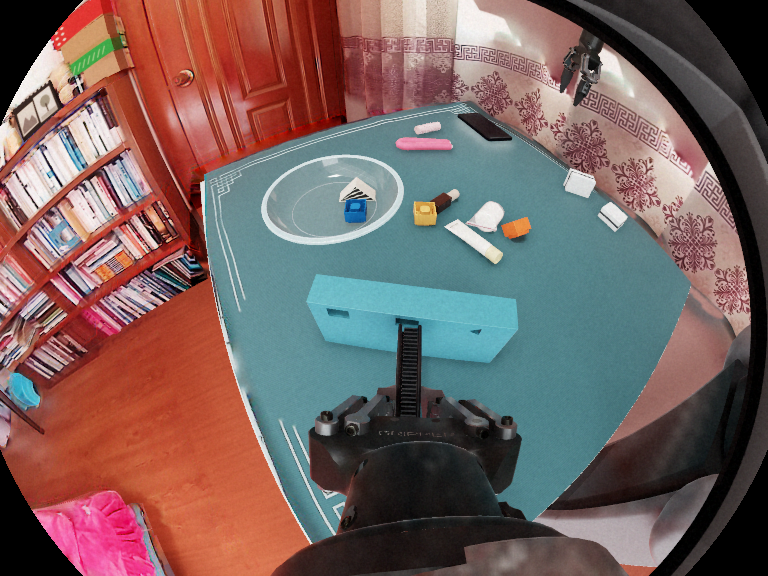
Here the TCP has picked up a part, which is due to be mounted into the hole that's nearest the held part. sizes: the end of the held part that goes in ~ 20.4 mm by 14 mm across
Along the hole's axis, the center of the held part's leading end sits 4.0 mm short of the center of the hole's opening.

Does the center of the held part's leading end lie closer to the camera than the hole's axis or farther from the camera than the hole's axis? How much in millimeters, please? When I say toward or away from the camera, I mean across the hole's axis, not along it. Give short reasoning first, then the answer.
Leading end at (409, 327), hole at (406, 323)
Gap along the axis ≈ 4.0 mm
Pushed straight in, it lands at (410, 323)
Its miss has a component of 0.2 px closer to the camera
Scale that way ≈ 0.51 px/mm
Offset = 0.2 / 0.51 = 0.4 mm
So: 0.4 mm closer
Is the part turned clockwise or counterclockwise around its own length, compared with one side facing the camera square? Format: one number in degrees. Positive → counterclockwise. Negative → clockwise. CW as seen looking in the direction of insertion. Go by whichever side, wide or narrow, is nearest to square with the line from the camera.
-4
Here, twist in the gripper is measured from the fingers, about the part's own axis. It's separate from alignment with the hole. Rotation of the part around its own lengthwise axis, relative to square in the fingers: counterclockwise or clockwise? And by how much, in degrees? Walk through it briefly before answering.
Across its leading end, its midline runs from (398, 326) to (421, 328)
Square in the fingers, that would run from (398, 326) to (421, 327)
So it's rolled about 1° clockwise
So: 1 degree clockwise
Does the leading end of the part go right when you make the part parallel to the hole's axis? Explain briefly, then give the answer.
Leading end at (409, 327)
50 mm back along its center line: (408, 381)
If it were straight, that would be at (401, 381)
The difference has a component of 6.1 px right
At about 1.22 px/mm, that's 6.1 / 1.22 = 5.0 mm
Its back end leans asin(5.0 / 50) = 6° that way, so its leading end points left
So: yes
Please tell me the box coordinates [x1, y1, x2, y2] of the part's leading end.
[397, 323, 422, 331]
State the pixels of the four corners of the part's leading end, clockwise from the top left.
(398, 323), (422, 324), (420, 331), (397, 330)
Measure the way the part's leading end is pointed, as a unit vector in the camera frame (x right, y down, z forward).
[0.07, -0.83, 0.56]
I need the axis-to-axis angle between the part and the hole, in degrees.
6
